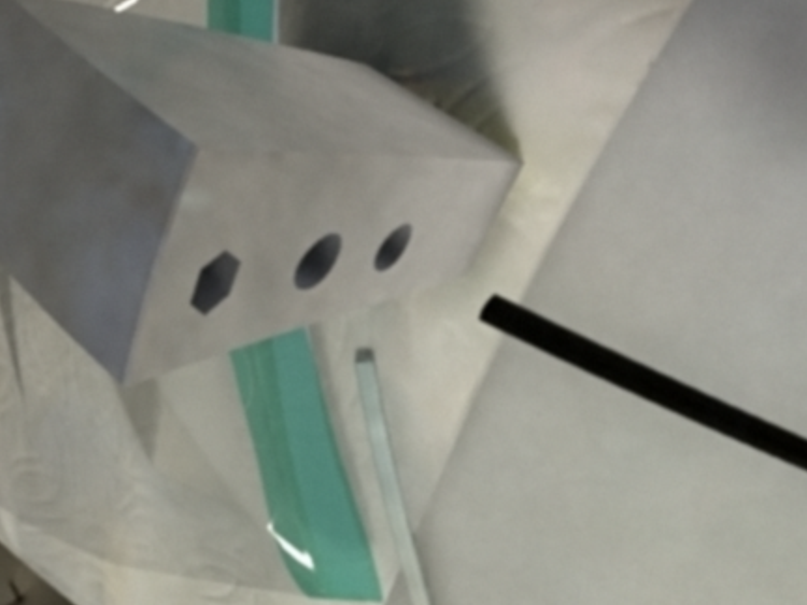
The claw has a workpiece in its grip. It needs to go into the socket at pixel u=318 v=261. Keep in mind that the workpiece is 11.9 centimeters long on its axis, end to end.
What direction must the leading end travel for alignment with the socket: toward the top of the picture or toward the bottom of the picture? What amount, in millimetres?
7 mm down
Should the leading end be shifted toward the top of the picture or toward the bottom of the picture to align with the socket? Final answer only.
Down
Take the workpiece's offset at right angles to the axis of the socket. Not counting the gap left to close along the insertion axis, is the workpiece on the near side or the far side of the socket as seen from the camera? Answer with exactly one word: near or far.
far
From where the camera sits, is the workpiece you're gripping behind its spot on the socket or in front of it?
Behind
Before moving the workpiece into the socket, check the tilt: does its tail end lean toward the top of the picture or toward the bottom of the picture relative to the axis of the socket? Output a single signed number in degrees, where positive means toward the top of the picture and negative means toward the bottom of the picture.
5.9
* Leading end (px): (487,307)
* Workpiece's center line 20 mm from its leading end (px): (634,377)
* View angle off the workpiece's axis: 76.1°
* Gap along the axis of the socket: 22 mm
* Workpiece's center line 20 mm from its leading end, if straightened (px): (626,392)
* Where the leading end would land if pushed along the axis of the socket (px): (353,219)
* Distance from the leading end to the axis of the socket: 7 mm
